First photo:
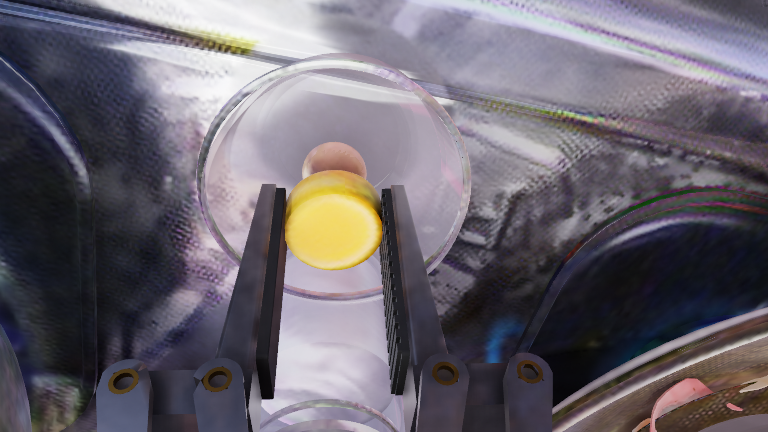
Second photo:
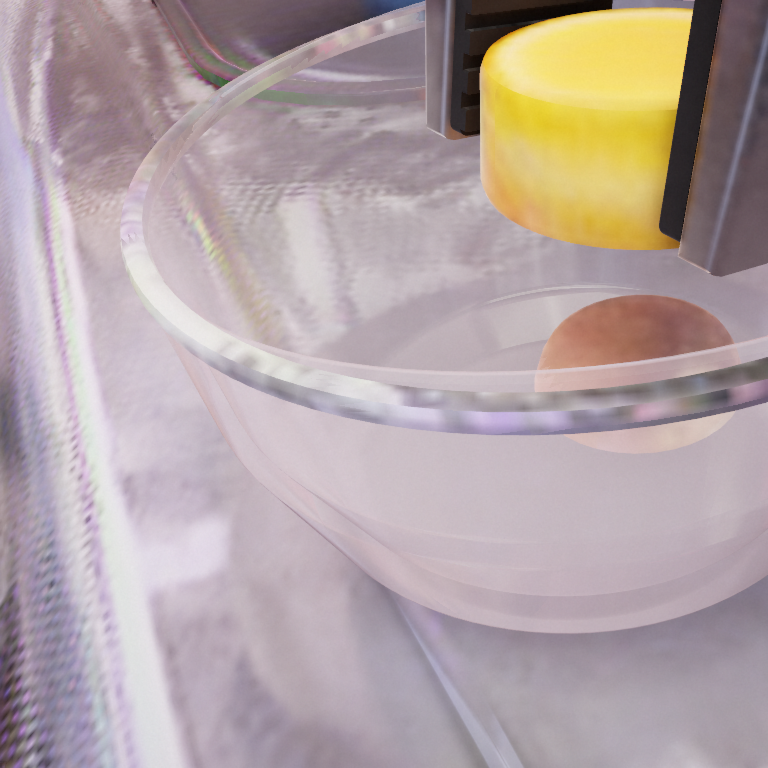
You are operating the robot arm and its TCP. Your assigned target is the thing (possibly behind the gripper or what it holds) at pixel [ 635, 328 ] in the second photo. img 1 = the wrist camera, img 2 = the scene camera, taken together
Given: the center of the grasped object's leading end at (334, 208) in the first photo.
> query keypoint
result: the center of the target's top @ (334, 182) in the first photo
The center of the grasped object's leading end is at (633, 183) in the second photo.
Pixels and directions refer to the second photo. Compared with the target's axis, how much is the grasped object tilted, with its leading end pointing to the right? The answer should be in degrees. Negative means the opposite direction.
-3
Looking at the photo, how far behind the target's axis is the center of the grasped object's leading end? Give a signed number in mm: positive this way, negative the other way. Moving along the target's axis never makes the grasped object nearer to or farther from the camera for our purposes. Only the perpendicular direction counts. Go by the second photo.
-0.2
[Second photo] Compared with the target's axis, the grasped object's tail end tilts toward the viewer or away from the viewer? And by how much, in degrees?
3 deg away
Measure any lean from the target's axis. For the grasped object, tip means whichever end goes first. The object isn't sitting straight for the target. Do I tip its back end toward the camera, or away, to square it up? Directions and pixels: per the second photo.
Toward
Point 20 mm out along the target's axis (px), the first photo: (333, 210)
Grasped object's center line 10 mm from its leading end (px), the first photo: (333, 226)
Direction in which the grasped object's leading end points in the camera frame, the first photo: [-0.06, -0.58, 0.81]
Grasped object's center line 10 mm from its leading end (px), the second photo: (638, 92)
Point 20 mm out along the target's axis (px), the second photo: (635, 176)
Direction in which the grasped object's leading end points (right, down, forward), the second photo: [0.09, 0.80, 0.59]
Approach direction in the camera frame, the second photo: [0.15, 0.78, 0.61]
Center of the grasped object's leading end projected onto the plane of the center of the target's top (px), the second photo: (633, 329)
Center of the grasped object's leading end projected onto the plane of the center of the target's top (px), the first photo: (334, 181)
